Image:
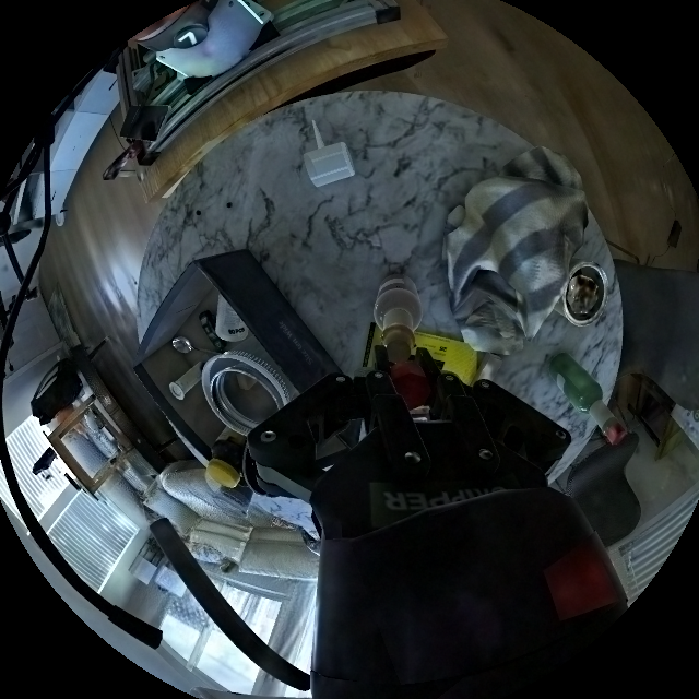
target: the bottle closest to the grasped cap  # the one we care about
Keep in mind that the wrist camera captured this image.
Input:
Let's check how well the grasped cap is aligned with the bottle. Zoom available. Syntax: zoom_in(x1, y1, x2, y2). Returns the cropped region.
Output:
zoom_in(360, 330, 470, 440)
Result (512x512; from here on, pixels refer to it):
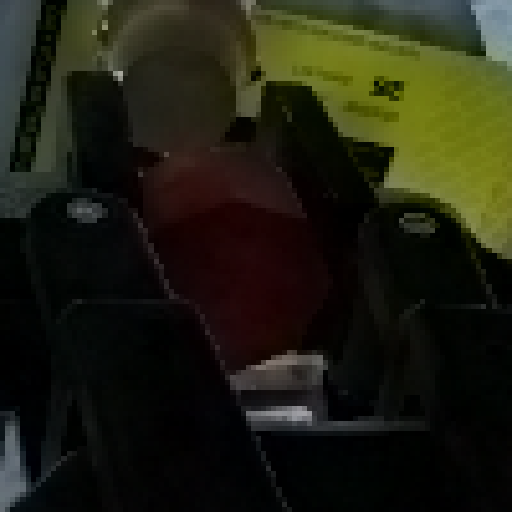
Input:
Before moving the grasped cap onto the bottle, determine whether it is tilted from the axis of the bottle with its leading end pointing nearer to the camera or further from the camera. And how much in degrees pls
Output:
further, 3 degrees
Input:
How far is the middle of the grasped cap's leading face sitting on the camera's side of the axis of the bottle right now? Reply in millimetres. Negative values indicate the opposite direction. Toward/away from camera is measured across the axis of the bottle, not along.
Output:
-0.9
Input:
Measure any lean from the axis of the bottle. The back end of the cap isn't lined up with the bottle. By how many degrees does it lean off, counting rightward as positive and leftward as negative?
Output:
+9°
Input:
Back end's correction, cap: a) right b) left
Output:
b
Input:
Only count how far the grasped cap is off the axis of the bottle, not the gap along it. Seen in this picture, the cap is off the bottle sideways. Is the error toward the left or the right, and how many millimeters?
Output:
Toward the right, 4.4 mm
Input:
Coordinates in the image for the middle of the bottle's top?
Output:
(175, 103)
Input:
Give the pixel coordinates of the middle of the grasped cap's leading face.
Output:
(208, 230)
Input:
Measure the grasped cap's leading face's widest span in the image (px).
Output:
191 px
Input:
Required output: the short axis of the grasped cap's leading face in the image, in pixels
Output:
161 px
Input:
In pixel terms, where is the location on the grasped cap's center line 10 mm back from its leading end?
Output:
(223, 271)
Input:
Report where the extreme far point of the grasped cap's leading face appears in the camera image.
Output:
(207, 310)
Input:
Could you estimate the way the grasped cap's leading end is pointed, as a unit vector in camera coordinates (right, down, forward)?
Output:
[0.01, -0.38, 0.92]
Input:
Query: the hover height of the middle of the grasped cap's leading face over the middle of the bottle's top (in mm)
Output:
33.5 mm
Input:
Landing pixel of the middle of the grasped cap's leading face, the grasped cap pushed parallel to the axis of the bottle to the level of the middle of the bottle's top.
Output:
(205, 108)
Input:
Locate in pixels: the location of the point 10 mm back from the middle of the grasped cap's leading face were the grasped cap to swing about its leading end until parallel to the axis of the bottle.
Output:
(208, 276)
